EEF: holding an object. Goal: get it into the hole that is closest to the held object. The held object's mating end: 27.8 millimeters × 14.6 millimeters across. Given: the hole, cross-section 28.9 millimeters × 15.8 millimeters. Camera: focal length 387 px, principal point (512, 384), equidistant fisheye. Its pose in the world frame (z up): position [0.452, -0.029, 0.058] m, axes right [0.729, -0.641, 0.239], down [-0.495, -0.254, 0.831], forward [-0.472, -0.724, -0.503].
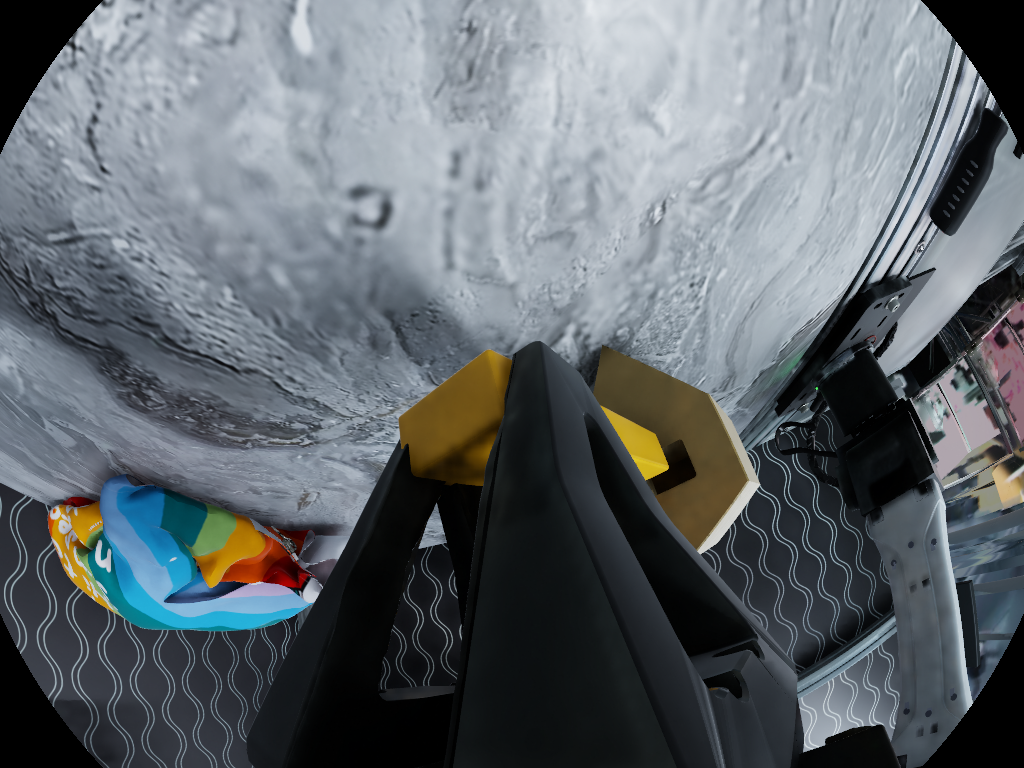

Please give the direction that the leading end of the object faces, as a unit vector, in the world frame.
[-0.02, -1.00, 0.01]
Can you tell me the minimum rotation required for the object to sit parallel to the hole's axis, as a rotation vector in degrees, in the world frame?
[1, 0, 1]
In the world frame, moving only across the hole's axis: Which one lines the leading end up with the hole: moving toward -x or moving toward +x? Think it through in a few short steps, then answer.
Move toward the bottom of the picture ≈ 0.6 mm, along [-0.56, 0.00, 0.83]
Move further from the camera ≈ -6.5 mm, along [-0.83, 0.00, -0.56]
x: 0.6 × -0.56 + -6.5 × -0.83 = 5.1 mm
Answer: +x
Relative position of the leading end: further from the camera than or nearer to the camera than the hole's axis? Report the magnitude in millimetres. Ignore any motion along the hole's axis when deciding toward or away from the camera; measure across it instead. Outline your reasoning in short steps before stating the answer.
Leading end at (629, 467), hole at (656, 473)
Gap along the axis ≈ 11.9 mm
Pushed straight in, it lands at (641, 469)
Its miss has a component of 15.3 px further from the camera
Scale that way ≈ 2.37 px/mm
Offset = 15.3 / 2.37 = 6.5 mm
Answer: further, 6.5 mm
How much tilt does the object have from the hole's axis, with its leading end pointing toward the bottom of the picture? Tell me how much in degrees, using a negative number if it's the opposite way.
1
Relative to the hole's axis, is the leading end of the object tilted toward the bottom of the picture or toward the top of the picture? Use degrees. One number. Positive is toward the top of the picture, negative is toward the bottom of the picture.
-1
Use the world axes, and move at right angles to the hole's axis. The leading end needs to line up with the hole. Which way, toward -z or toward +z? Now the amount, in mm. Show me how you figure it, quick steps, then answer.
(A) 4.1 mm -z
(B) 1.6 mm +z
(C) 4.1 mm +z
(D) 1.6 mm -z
Move toward the bottom of the picture ≈ 0.6 mm, along [-0.56, 0.00, 0.83]
Move further from the camera ≈ -6.5 mm, along [-0.83, 0.00, -0.56]
z: 0.6 × 0.83 + -6.5 × -0.56 = 4.1 mm
Answer: C
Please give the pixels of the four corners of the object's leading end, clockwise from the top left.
(592, 464), (655, 432), (670, 469), (604, 500)
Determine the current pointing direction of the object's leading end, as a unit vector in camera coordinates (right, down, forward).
[0.63, 0.27, 0.73]
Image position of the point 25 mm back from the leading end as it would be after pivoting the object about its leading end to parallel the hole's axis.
(598, 461)
